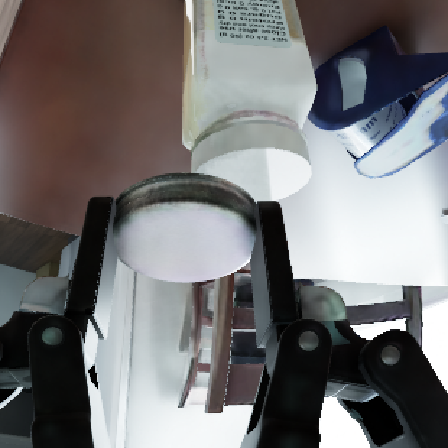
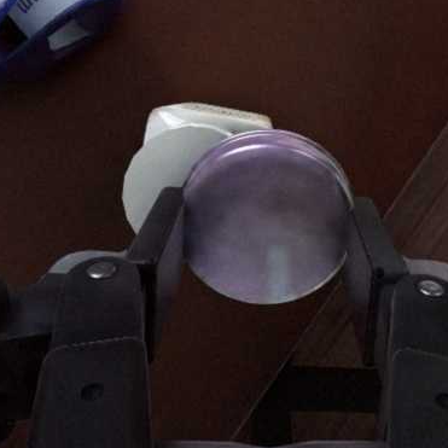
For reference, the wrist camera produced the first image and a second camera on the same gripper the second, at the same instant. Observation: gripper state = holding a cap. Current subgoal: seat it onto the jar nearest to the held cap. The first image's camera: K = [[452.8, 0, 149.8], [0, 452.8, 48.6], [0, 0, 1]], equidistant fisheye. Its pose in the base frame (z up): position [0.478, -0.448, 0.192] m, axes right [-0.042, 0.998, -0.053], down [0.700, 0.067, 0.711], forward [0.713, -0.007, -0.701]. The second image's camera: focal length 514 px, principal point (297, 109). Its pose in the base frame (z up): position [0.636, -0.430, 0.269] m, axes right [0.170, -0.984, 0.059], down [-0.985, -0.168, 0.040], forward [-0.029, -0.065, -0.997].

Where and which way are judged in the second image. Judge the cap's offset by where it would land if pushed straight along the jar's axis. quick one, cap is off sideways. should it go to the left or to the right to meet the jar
to the left
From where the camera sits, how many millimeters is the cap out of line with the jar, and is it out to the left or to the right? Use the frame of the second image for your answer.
21.0 mm, to the right
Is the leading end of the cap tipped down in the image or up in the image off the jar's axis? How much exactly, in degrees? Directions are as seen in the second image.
up, 13 degrees
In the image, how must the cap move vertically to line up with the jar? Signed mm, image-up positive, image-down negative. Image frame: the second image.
+1.5 mm
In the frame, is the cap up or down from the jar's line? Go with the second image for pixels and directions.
It's down from the line in the frame.
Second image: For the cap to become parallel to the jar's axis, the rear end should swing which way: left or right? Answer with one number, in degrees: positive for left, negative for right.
0
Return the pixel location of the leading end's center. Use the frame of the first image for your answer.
(185, 220)
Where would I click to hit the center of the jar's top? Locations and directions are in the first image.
(251, 180)
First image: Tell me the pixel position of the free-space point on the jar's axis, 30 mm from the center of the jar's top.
(257, 270)
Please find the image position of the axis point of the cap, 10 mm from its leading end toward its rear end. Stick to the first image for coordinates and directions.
(184, 247)
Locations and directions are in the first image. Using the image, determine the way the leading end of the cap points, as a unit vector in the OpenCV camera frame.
[0.08, -0.53, 0.84]
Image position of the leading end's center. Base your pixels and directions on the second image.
(267, 209)
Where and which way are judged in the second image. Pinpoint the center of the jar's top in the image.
(192, 194)
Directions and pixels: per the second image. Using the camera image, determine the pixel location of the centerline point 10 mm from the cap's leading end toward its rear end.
(266, 228)
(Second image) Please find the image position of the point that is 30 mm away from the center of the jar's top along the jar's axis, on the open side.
(173, 221)
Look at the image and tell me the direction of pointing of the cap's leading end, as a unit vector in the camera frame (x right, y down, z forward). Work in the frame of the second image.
[-0.05, -0.26, 0.96]
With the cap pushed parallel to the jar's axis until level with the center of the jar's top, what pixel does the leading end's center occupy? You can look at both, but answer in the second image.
(266, 198)
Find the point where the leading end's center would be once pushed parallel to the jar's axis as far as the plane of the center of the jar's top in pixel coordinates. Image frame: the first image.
(185, 181)
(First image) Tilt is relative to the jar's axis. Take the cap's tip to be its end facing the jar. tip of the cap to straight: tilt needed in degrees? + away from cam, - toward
-13°
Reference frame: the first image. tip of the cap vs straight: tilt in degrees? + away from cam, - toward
+13°
